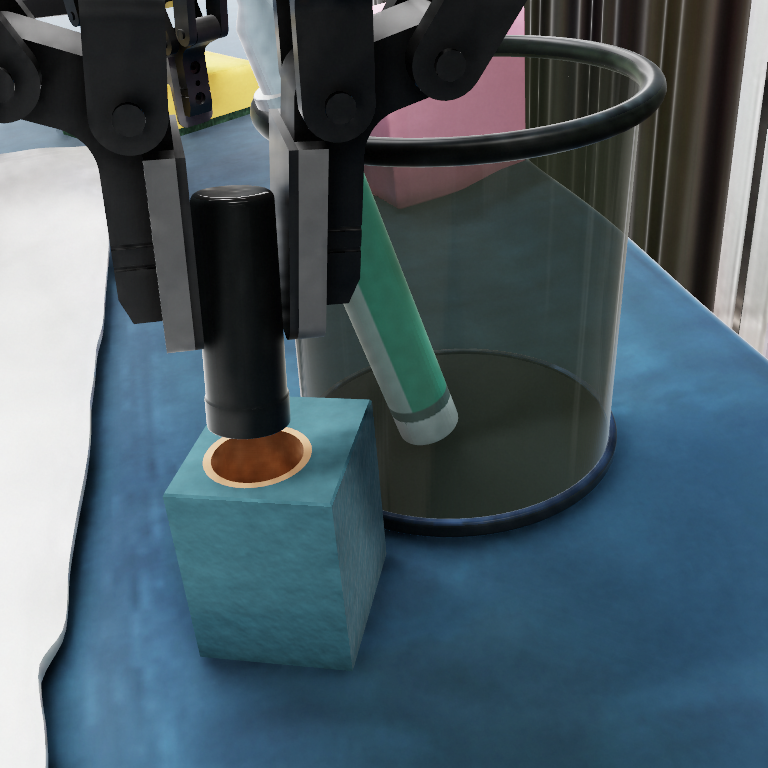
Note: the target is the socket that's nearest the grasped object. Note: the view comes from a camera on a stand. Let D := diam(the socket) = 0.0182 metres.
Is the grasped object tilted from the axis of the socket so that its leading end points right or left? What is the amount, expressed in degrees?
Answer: Left, 5°

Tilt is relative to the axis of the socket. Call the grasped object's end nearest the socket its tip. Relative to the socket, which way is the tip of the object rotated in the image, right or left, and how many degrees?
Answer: Left, 5 degrees

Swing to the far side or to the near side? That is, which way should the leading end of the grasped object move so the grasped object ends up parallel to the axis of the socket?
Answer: Far side

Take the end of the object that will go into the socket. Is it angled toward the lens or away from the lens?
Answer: Toward the lens
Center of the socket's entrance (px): (257,455)
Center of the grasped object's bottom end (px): (249,422)
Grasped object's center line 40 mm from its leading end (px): (233,216)
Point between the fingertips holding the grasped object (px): (238,289)
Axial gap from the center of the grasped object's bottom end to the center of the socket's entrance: 7.6 mm
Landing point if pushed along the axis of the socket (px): (254,455)
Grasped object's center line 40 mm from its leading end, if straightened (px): (215,227)
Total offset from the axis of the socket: 0.5 mm
